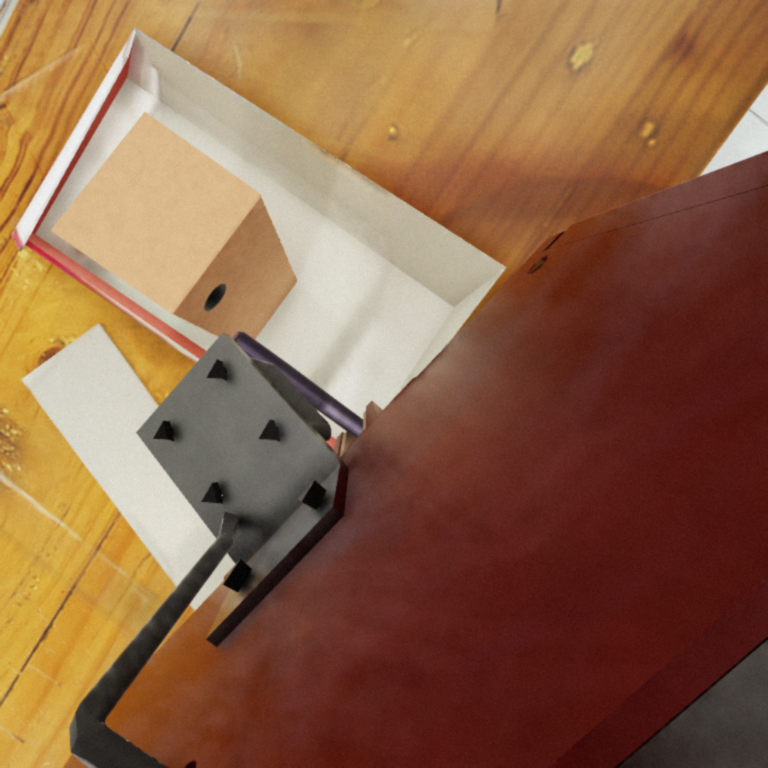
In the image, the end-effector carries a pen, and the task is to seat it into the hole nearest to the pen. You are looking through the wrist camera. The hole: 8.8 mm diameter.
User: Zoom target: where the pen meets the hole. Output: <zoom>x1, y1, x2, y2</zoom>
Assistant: <zoom>160, 260, 310, 410</zoom>
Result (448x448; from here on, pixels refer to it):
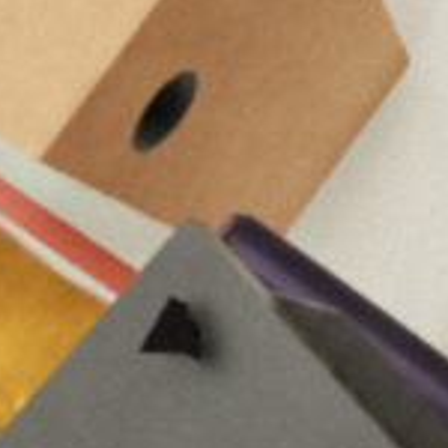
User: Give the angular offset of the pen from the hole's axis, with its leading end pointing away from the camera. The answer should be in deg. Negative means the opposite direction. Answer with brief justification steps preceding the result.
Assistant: If it were straight, the pen would be seen about 74° from end-on
It's seen about 101° from end-on
Its rear end leans 101 - 74 = 27° further from the camera, so its leading end points nearer to the camera
Answer: -27
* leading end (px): (221, 230)
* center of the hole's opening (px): (165, 112)
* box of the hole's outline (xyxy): [136, 76, 193, 148]
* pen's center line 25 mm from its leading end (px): (404, 363)
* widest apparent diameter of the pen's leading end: 62 px
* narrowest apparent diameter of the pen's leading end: 12 px
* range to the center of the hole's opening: 15.2 cm
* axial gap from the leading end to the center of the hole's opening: 11.9 mm
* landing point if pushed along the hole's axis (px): (127, 165)
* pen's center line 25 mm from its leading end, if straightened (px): (417, 366)
